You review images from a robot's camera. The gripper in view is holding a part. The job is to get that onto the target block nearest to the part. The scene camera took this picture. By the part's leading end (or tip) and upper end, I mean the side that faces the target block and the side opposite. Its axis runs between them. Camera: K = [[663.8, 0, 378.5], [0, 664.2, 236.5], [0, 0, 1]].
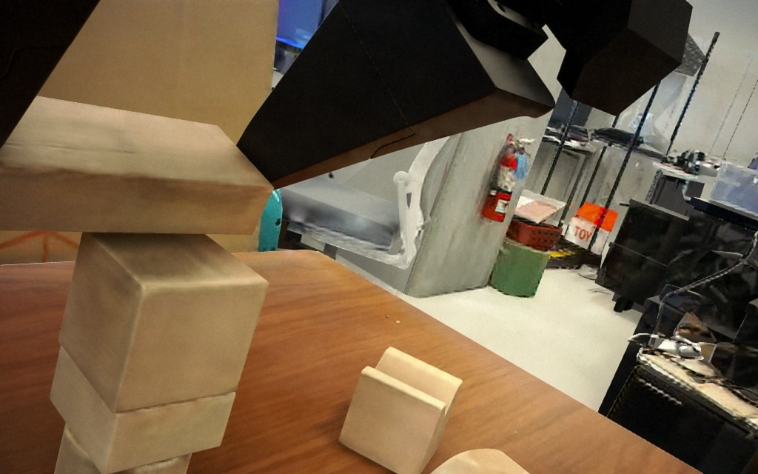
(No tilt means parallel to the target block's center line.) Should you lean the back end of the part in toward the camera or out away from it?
away
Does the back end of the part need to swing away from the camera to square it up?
Yes
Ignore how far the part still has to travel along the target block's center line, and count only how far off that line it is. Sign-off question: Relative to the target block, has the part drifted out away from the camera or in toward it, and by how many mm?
Out away from the camera, 13.2 mm
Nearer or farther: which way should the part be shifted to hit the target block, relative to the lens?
Nearer
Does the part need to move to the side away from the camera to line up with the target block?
No
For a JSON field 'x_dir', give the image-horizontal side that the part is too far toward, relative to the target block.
left
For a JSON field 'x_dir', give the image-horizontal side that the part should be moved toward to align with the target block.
right
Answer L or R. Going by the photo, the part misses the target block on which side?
L
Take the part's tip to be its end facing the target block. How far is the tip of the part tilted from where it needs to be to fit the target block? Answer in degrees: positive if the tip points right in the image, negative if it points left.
-7°
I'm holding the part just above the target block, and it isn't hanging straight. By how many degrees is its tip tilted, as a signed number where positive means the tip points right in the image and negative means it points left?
-7°
